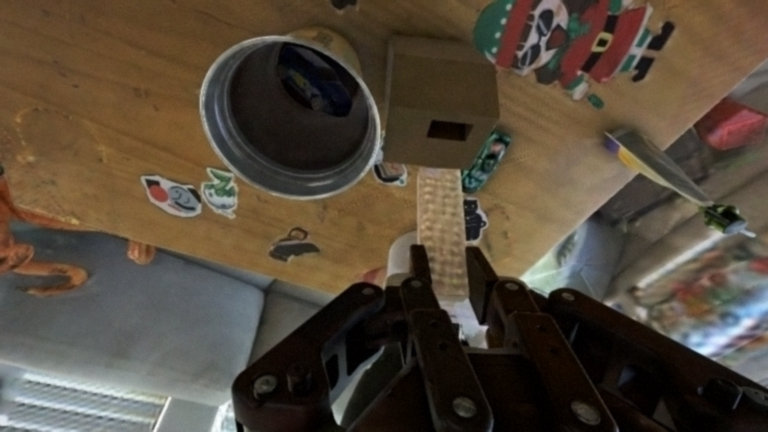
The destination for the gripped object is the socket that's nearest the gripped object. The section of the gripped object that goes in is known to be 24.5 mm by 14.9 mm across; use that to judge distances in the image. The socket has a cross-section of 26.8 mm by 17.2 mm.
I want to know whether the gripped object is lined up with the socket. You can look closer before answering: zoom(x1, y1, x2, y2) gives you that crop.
zoom(230, 30, 540, 340)
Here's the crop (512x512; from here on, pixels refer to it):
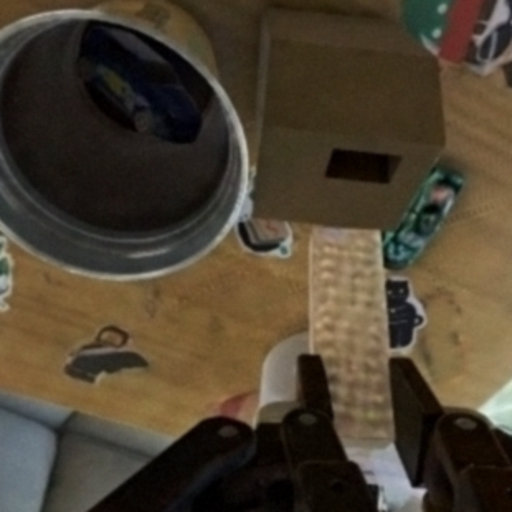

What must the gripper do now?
Swing the gripped object's back end 2° left, pivoting on its leading end. Twist it 5° clockwise, as seen from its back end. Shift the gripped object 7.1 mm right. Then guide it straight in.

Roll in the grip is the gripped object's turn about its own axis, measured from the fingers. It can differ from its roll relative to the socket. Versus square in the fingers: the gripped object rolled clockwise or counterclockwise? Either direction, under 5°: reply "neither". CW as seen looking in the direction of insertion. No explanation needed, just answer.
neither

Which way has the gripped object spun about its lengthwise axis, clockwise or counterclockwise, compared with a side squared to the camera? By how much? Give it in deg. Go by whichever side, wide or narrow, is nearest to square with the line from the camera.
9° clockwise

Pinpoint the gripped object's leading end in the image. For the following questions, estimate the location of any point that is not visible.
x=343, y=239

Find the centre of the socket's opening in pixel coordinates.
x=362, y=167

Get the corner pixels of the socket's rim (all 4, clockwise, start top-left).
x=332, y=148, x=403, y=156, x=389, y=184, x=324, y=177

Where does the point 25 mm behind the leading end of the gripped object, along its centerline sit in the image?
x=346, y=299

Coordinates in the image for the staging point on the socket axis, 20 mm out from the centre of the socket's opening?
x=362, y=209

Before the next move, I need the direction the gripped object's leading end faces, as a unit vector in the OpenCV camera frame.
[0.04, -0.89, 0.45]

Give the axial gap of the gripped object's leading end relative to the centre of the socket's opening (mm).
32.8

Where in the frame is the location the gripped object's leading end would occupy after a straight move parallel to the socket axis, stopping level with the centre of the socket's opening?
x=343, y=168

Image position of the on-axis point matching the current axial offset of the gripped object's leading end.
x=363, y=238
